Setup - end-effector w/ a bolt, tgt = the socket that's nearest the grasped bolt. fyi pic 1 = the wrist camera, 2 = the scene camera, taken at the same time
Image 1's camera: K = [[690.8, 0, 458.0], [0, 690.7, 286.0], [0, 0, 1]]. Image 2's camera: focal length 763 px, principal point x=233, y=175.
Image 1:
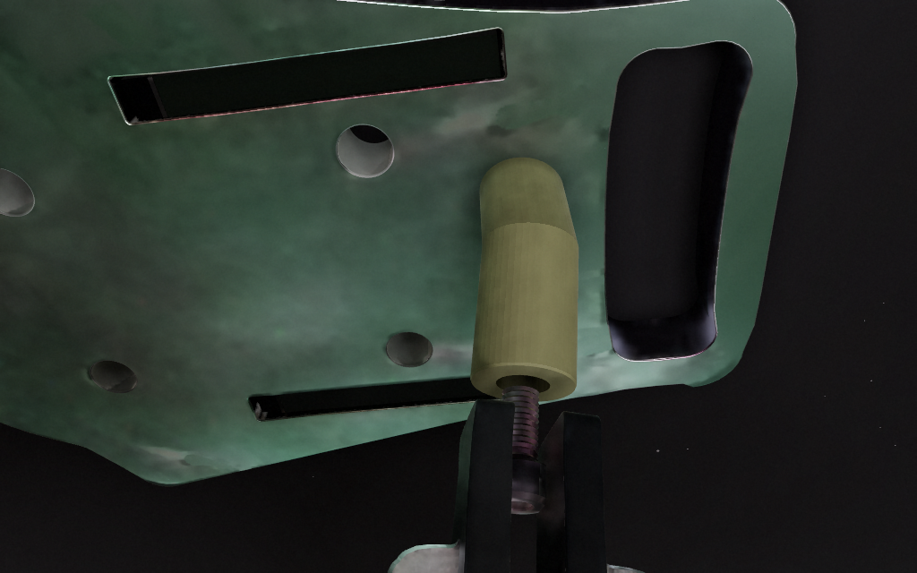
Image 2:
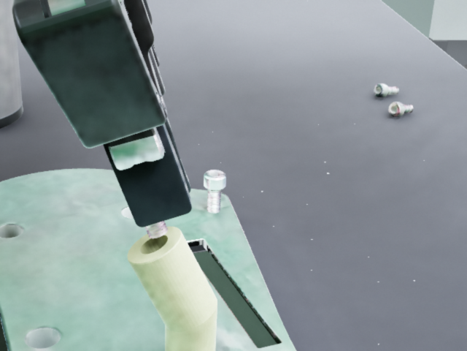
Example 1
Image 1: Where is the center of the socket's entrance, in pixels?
x=522, y=384

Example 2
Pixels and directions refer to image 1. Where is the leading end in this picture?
x=520, y=393

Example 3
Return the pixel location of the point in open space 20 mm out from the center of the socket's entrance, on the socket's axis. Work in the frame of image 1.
x=518, y=477

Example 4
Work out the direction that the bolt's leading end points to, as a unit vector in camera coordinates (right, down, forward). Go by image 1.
[0.08, -0.84, 0.54]

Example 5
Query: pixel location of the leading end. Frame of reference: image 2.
x=158, y=232

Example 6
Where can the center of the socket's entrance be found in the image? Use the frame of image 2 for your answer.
x=153, y=244

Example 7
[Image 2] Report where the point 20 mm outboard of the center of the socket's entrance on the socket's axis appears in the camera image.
x=130, y=202

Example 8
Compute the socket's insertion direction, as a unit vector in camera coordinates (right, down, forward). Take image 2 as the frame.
[0.39, 0.82, 0.41]

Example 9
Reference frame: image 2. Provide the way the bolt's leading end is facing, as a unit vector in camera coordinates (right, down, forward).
[0.31, 0.86, 0.41]

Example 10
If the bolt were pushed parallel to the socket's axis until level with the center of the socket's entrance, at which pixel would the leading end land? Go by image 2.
x=162, y=239

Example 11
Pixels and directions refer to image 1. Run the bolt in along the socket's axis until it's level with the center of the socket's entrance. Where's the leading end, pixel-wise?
x=521, y=378

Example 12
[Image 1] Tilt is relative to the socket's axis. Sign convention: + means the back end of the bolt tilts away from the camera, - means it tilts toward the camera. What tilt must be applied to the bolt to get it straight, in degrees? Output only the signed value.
+5.1

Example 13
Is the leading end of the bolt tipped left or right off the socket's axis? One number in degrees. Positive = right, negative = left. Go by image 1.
-0.9

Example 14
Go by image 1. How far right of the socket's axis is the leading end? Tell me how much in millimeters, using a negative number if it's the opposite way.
0

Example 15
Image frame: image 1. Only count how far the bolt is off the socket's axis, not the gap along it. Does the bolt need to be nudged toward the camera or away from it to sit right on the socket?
Away from it

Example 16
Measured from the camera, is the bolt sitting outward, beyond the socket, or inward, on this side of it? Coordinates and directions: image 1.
Inward
